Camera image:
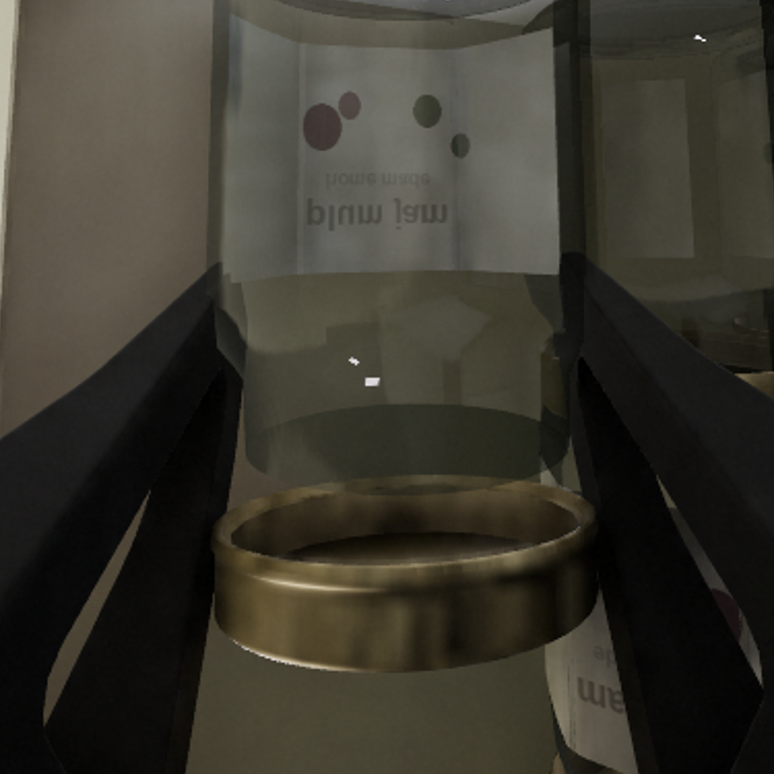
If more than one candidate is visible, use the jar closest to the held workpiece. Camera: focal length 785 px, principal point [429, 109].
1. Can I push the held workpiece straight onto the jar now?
Not yet. Tilt the held workpiece's rear end 7° further from the camera, pivoting on its leading end. Then push it straight on.
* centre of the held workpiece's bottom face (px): [405, 510]
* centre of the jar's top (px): [407, 440]
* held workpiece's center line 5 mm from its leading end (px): [406, 553]
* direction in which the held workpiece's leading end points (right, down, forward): [-0.03, -0.97, 0.26]
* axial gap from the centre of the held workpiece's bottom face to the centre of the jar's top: 8 mm
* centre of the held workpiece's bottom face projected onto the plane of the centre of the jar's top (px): [405, 442]
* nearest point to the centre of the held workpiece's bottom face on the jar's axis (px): [408, 508]
